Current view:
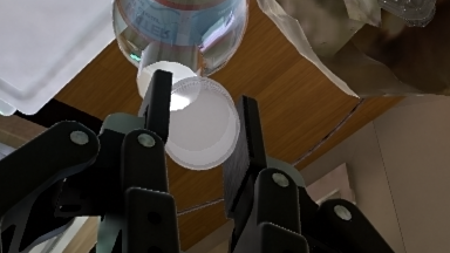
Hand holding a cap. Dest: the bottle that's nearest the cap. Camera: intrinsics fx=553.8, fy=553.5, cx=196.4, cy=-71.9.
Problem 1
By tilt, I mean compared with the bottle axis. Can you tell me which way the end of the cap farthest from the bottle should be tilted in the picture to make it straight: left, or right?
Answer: Left

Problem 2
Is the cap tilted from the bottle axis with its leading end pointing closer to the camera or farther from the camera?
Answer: farther

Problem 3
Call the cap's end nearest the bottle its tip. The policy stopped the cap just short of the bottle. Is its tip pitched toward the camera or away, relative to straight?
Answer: Its tip is pitched away from the camera.

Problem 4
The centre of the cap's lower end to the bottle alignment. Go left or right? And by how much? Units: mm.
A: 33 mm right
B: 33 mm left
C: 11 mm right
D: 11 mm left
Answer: D

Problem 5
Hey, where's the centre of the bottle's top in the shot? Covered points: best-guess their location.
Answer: x=168, y=86

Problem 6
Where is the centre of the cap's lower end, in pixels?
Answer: x=196, y=116

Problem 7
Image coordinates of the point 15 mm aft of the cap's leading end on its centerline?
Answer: x=201, y=130

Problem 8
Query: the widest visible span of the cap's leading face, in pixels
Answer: 82 px

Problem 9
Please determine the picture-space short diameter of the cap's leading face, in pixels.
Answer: 78 px

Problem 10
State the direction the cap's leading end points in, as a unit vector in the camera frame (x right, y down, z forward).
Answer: [-0.12, 0.04, 0.99]

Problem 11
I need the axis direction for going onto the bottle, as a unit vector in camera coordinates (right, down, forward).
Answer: [0.07, -0.46, 0.89]

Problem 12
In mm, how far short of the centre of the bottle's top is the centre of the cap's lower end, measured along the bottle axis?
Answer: 14 mm

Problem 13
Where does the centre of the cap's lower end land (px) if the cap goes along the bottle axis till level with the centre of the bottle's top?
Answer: x=198, y=88

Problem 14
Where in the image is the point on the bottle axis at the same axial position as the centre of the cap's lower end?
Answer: x=164, y=114

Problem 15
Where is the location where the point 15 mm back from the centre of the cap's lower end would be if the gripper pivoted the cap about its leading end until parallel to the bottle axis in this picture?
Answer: x=192, y=151
